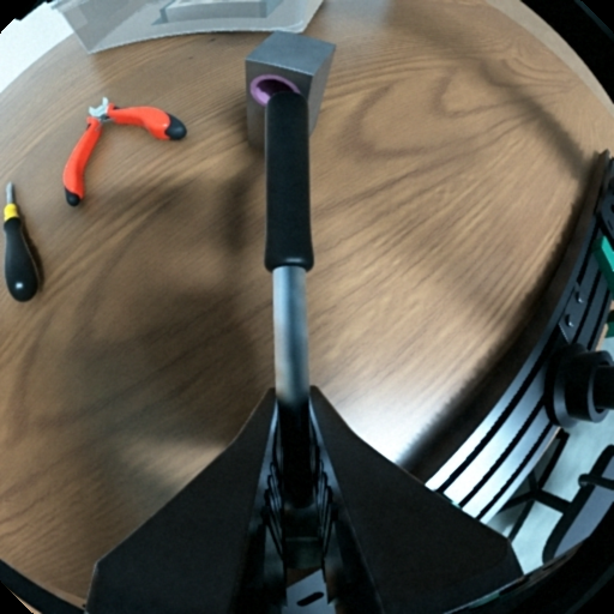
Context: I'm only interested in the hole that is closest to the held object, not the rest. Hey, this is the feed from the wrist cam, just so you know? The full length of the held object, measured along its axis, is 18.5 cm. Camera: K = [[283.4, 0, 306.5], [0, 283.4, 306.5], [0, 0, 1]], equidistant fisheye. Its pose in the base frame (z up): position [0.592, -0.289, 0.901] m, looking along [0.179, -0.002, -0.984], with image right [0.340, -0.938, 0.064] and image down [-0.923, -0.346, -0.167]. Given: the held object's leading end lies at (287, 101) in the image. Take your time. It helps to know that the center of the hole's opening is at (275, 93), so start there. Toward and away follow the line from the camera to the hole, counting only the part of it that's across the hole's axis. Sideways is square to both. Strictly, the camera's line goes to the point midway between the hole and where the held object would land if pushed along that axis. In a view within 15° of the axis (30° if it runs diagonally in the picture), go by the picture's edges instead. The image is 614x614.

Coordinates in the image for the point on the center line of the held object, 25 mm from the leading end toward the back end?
(287, 136)
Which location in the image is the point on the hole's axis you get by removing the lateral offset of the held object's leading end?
(272, 97)
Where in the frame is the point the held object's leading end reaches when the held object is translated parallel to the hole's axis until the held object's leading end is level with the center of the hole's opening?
(290, 97)
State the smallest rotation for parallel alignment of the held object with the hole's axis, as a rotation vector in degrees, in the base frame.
[0, -1, -22]
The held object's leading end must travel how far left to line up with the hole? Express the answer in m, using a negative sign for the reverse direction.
0.0068
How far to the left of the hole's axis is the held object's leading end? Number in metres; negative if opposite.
-0.0068
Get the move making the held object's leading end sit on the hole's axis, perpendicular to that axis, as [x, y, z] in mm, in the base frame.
[0.0, 7.6, 0.0]
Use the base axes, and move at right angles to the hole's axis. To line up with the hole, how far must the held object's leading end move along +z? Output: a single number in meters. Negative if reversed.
0.0000
